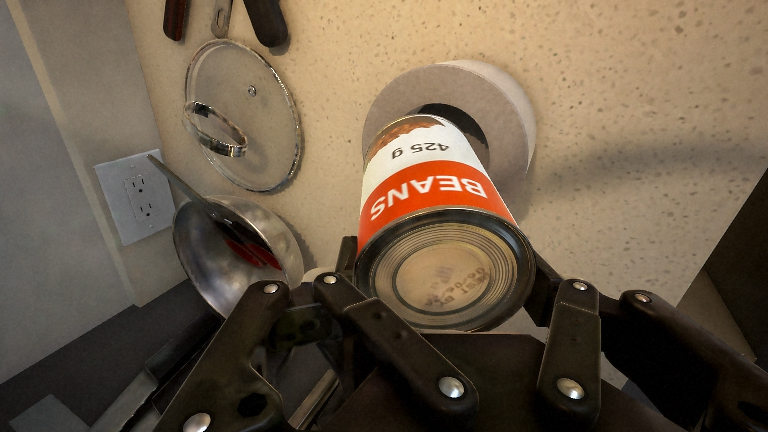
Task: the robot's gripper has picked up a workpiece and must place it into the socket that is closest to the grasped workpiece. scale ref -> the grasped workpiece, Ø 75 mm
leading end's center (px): (418, 168)
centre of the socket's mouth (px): (436, 157)
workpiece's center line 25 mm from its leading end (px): (421, 185)
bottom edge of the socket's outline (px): (432, 204)
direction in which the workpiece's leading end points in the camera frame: [-0.01, -0.55, 0.84]
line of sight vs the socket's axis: 24°
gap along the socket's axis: 21.9 mm
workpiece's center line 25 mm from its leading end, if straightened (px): (403, 180)
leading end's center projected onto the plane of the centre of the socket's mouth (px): (428, 159)
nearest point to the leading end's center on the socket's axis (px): (425, 166)
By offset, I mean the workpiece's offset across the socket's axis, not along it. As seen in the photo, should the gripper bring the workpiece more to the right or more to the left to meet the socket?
It should bring it more to the right.
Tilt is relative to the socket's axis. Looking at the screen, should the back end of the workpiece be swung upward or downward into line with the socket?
upward
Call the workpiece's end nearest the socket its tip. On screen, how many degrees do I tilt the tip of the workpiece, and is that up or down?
6°, down
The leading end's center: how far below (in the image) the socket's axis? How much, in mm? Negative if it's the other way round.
2.1
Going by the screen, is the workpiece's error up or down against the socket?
The error is down on the screen.
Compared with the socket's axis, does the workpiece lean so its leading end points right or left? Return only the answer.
left
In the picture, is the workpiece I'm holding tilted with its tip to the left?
Yes
